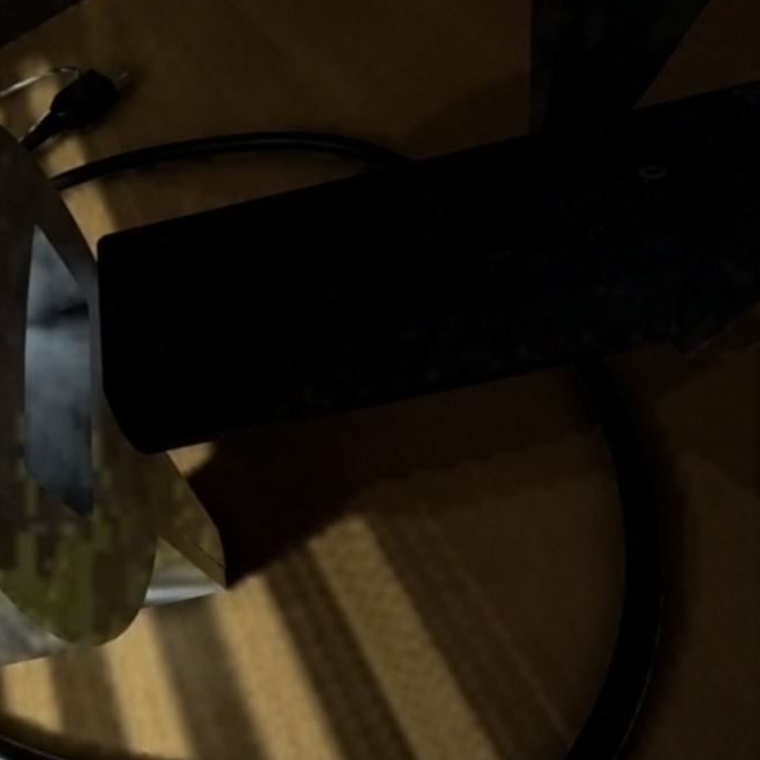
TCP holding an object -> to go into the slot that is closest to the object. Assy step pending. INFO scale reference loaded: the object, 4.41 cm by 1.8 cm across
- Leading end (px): [110, 340]
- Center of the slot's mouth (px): [61, 365]
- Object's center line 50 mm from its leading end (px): [391, 276]
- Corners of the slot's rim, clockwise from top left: [31, 217], [88, 298], [93, 530], [19, 466]
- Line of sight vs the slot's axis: 68 degrees
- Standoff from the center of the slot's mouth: 3.7 mm
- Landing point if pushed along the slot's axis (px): [91, 346]
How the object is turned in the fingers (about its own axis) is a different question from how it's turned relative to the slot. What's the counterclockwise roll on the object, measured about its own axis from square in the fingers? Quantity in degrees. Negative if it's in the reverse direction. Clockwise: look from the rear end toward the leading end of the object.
-9
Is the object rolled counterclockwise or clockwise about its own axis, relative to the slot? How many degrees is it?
Clockwise, 9 degrees
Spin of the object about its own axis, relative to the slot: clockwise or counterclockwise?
Clockwise
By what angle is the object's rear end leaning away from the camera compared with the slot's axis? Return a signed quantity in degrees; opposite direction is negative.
9
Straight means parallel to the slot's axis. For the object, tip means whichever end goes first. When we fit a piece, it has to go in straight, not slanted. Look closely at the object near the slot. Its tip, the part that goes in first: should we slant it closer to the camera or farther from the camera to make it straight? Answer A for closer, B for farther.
B
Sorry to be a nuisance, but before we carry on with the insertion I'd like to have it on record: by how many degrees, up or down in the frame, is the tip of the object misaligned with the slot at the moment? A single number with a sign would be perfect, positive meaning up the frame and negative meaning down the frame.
+5°
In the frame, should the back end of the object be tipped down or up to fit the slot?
up
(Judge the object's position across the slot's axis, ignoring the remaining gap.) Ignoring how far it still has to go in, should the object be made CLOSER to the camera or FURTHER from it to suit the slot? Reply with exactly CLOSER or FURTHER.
CLOSER
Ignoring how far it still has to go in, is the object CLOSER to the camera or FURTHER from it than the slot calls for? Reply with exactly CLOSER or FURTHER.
FURTHER
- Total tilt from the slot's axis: 10 degrees
